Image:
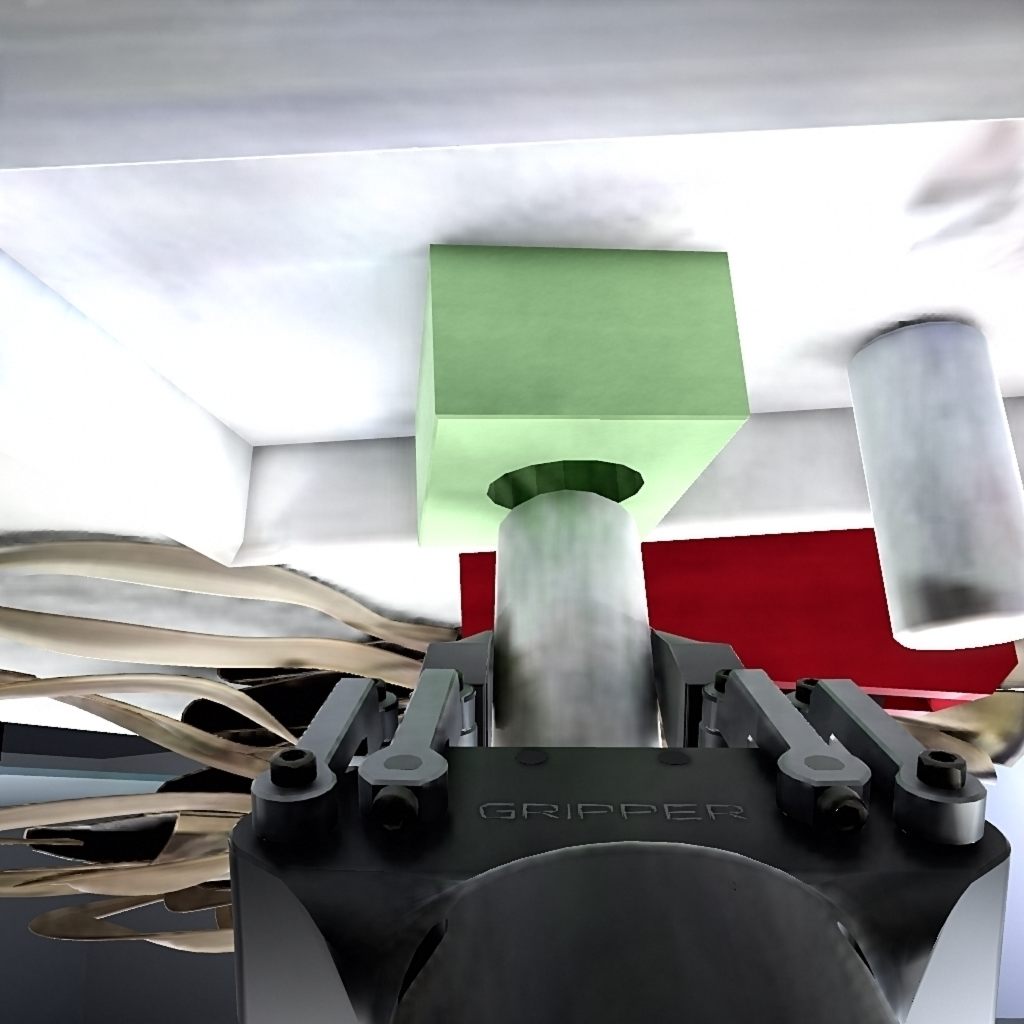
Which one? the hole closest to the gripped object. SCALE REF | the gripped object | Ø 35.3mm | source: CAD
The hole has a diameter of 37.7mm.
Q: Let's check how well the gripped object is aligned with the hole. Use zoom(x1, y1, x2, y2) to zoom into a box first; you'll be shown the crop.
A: zoom(380, 390, 830, 840)
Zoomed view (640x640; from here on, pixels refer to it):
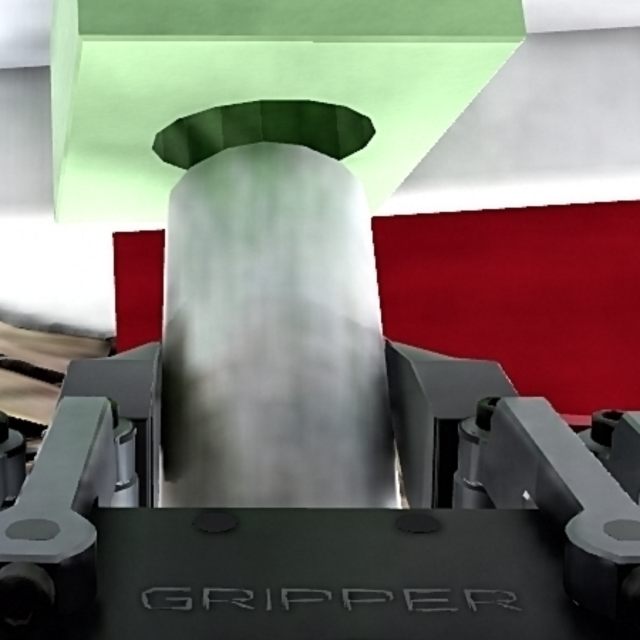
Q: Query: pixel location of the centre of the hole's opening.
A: (263, 140)
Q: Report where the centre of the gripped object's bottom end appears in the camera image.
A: (266, 204)
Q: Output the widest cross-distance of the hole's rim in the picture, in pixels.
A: 225
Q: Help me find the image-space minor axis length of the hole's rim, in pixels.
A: 76
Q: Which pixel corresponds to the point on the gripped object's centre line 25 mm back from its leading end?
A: (271, 316)
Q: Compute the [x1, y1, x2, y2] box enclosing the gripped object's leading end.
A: [169, 135, 364, 265]
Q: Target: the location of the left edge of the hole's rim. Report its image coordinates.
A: (151, 149)
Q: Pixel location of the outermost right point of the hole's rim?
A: (376, 132)
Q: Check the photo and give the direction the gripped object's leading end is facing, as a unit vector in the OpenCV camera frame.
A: [0.01, -0.73, 0.68]
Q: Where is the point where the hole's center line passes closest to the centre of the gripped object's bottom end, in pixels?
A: (266, 181)
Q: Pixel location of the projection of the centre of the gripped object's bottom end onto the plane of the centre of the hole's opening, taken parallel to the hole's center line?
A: (263, 164)
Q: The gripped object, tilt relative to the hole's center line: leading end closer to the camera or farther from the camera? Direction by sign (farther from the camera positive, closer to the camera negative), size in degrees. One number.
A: 24.9
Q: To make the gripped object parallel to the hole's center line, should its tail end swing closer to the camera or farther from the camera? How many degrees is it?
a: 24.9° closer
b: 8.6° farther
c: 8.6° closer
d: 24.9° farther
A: d
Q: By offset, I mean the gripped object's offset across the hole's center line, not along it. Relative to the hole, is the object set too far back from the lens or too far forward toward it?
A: Too far back from the lens, 13 mm.
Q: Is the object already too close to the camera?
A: No
